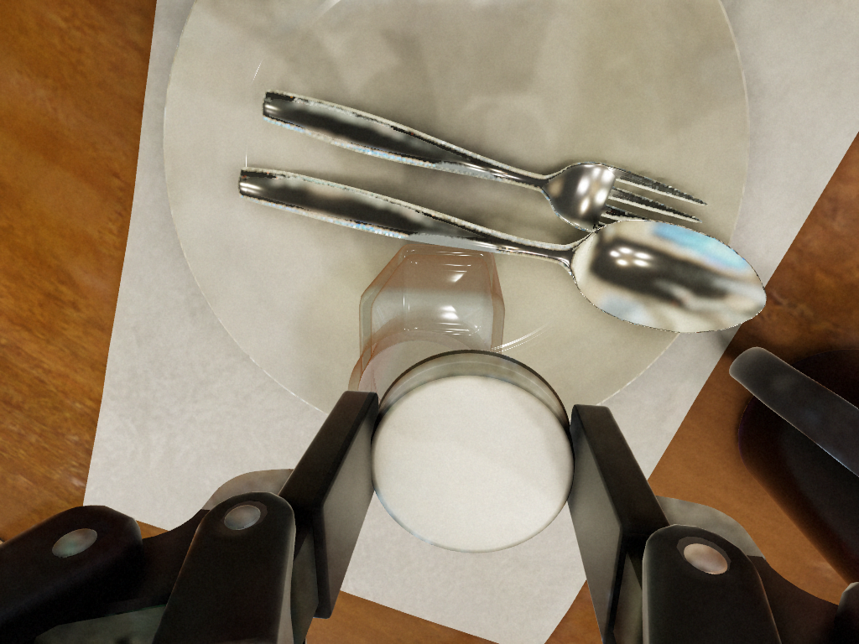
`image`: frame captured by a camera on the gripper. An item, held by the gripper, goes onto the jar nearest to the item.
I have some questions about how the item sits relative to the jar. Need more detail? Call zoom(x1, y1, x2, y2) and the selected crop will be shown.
zoom(250, 190, 660, 600)
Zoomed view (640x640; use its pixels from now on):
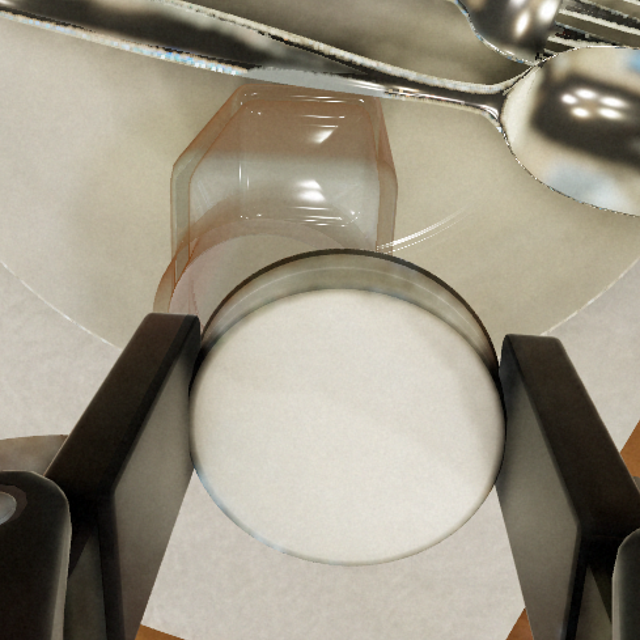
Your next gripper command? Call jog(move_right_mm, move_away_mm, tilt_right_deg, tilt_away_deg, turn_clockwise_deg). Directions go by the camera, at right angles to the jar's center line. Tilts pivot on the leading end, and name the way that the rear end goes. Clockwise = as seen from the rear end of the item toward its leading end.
jog(-12.6, -1.3, 0, 1, 0)
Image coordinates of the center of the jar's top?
(267, 329)
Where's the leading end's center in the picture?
(343, 390)
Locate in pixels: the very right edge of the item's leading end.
(498, 411)
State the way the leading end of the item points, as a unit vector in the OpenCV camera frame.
[0.09, -0.29, 0.95]
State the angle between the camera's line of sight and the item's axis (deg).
30.4 deg
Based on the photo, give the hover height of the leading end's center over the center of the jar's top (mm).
12.9 mm
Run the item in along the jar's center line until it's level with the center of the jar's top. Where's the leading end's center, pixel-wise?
(344, 346)
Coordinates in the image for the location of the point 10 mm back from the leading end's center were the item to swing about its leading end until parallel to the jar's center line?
(342, 431)
